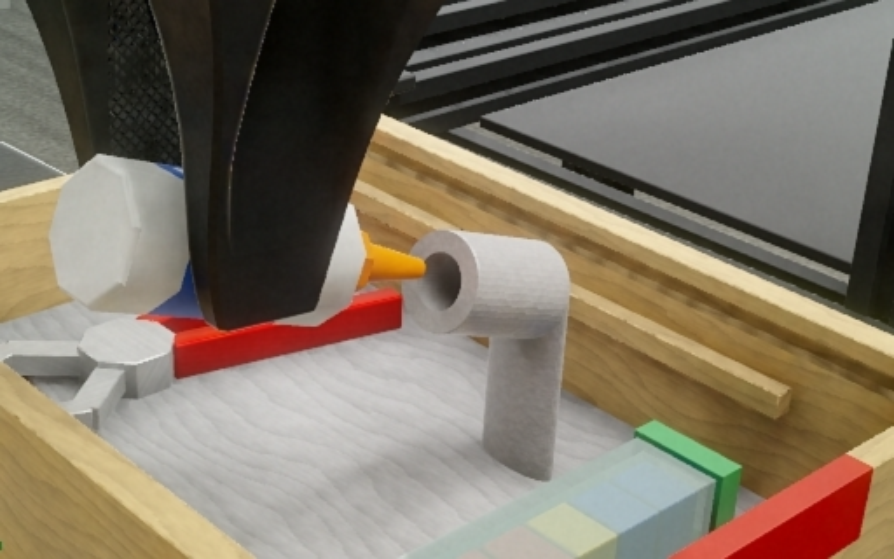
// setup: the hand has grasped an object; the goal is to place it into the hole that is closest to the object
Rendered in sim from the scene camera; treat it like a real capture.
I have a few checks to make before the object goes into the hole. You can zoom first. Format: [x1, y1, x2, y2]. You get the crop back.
[250, 180, 470, 400]
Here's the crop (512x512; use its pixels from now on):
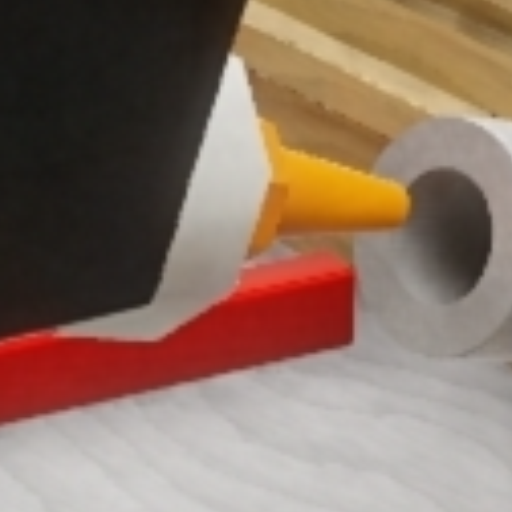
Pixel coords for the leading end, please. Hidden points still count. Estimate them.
[393, 207]
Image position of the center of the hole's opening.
[440, 236]
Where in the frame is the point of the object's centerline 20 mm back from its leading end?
[224, 187]
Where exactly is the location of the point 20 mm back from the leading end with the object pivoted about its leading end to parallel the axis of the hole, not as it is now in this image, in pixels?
[227, 192]
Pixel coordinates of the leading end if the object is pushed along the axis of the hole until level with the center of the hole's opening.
[421, 209]
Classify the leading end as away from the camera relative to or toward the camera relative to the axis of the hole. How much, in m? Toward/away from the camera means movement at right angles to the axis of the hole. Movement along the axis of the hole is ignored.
away, 0.0026 m
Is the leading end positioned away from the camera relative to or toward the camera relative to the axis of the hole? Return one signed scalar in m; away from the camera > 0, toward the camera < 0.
0.0026
